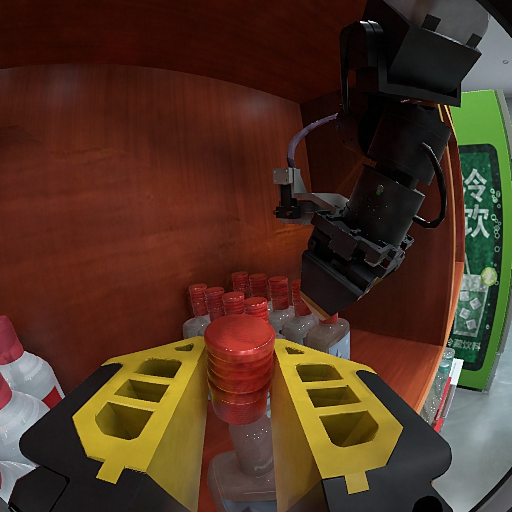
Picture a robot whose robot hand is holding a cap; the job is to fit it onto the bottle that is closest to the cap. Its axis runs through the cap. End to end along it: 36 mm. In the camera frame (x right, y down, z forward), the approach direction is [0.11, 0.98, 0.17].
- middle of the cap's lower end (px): [239, 405]
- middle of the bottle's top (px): [249, 424]
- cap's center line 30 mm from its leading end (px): [239, 346]
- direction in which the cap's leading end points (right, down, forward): [-0.03, 0.95, 0.30]
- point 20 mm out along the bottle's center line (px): [243, 392]
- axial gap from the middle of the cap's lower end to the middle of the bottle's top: 16.8 mm
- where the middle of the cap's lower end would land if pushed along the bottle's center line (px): [245, 432]
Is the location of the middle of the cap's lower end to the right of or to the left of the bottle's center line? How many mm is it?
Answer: left, 2.3 mm
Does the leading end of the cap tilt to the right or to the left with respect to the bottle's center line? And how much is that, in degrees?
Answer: left, 6.9 degrees
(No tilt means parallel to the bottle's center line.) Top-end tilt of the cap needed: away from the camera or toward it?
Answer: The top end needs tilting 8.9° away from the camera.
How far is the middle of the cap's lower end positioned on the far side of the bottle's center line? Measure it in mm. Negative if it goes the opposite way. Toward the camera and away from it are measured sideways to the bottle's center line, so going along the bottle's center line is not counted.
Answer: -4.1
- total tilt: 11.3 degrees
